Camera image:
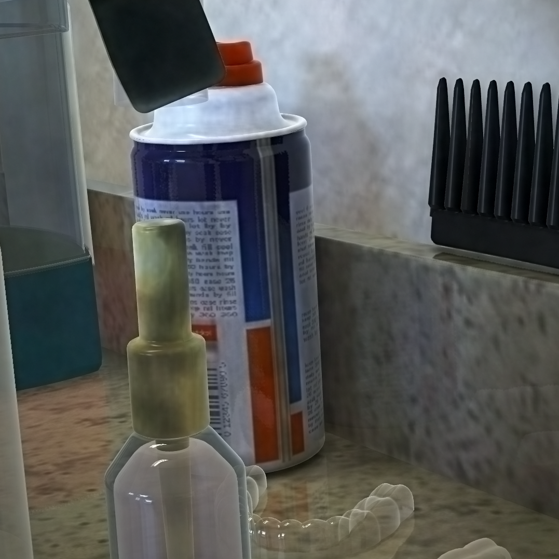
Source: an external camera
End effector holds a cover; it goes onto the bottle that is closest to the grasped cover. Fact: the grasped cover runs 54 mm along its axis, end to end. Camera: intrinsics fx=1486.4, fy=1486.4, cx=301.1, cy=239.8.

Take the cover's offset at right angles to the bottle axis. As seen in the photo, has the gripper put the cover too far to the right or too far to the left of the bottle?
It has put it too far to the right.
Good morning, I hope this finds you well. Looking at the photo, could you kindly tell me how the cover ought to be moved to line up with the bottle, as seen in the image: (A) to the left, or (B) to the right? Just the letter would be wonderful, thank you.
A
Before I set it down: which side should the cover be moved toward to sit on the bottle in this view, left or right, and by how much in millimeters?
Left, 2.8 millimeters
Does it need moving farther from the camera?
No.
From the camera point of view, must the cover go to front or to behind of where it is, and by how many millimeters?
To front, 3.3 mm
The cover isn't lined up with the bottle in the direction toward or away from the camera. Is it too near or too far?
Too far
